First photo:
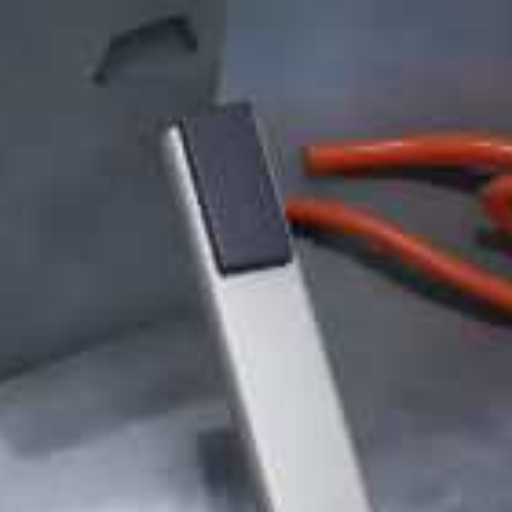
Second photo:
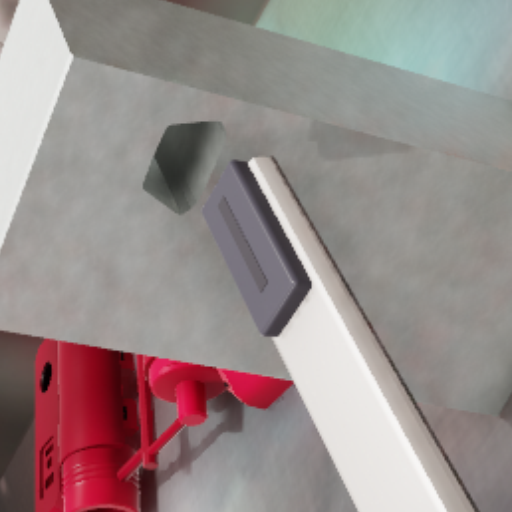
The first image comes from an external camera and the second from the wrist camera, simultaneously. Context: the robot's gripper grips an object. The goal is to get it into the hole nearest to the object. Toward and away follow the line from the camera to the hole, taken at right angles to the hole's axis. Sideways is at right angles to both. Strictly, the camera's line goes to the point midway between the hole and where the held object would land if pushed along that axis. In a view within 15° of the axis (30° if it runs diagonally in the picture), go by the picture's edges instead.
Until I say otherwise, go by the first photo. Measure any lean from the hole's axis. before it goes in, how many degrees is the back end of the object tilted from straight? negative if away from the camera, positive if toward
-5°
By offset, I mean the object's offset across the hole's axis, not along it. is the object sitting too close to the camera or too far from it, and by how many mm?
too far from the camera, 5 mm
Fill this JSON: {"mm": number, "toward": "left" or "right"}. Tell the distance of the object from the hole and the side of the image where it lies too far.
{"mm": 3, "toward": "right"}
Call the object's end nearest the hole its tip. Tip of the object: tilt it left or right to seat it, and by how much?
Left by 13°
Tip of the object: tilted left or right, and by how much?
Right by 13°
